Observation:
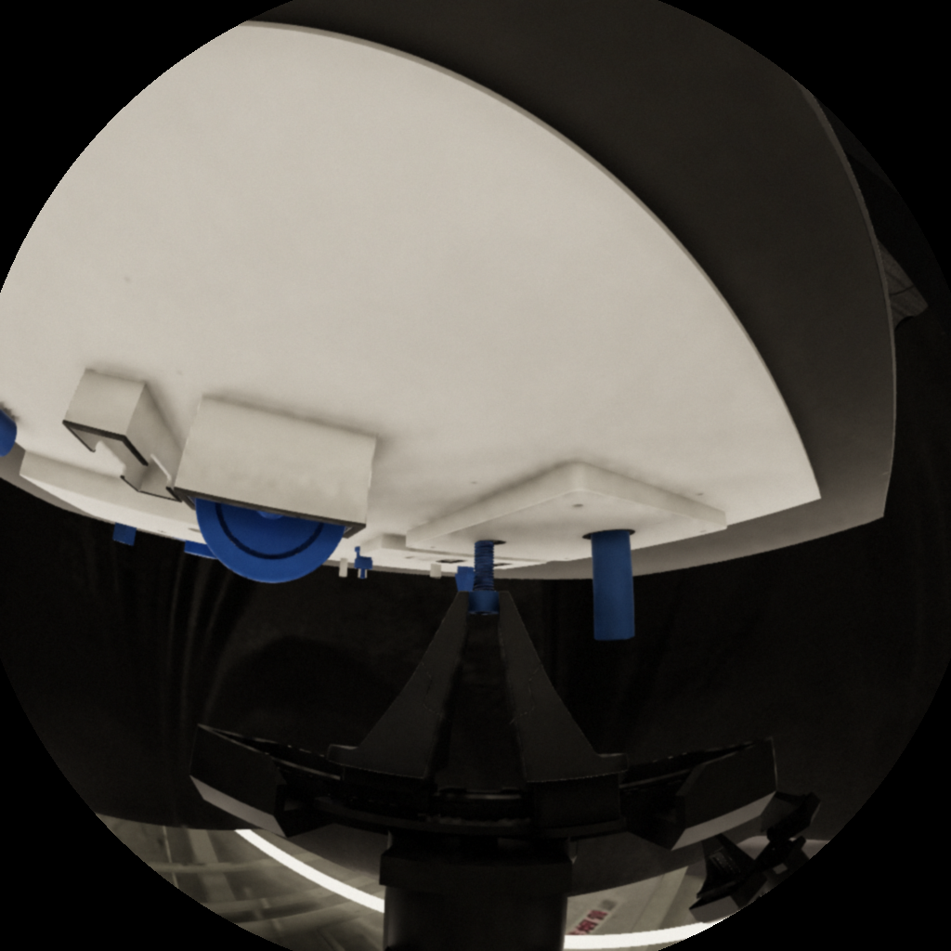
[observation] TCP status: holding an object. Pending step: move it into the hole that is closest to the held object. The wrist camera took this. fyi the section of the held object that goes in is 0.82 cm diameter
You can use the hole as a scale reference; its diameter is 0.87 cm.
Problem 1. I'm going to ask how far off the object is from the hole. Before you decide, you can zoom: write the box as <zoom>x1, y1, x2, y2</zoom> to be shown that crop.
<zoom>430, 520, 540, 630</zoom>
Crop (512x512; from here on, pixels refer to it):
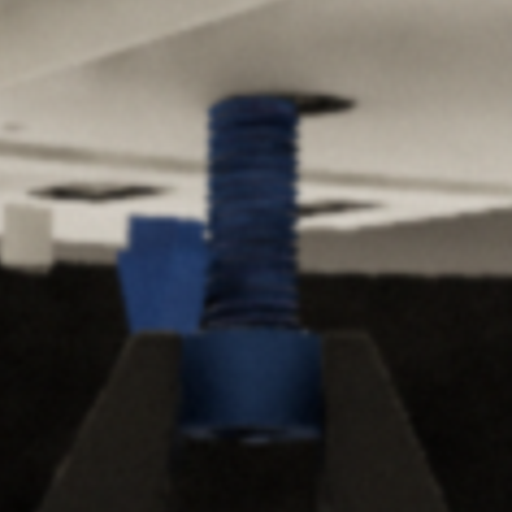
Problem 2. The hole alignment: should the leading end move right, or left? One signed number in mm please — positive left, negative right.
-2.9
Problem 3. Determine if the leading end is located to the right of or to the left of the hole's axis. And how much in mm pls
2.9 mm left
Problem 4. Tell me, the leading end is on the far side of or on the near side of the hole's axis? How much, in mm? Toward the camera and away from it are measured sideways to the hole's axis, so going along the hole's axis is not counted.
Hard to tell from this view: probably between 11.0 mm to the near side and 0.0 mm. I'd look again from closer, or from another side.
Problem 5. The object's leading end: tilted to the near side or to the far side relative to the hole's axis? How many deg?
8° to the far side
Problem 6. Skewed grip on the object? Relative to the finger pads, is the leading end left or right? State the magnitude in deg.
1° left
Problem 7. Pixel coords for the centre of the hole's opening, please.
(286, 105)
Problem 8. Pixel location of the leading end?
(253, 110)
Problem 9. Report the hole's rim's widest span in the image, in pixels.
96
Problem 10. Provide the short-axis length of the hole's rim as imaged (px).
16
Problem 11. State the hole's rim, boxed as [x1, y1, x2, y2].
[238, 97, 334, 112]
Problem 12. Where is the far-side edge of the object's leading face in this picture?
(254, 123)
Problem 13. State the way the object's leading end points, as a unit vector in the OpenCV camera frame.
[0.01, -0.88, 0.47]
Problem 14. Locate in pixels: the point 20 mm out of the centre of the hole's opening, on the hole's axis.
(285, 324)
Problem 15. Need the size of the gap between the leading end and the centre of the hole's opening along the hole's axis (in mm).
1.2
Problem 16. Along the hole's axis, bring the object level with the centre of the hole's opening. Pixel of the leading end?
(254, 96)
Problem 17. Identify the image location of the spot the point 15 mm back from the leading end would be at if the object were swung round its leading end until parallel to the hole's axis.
(252, 279)
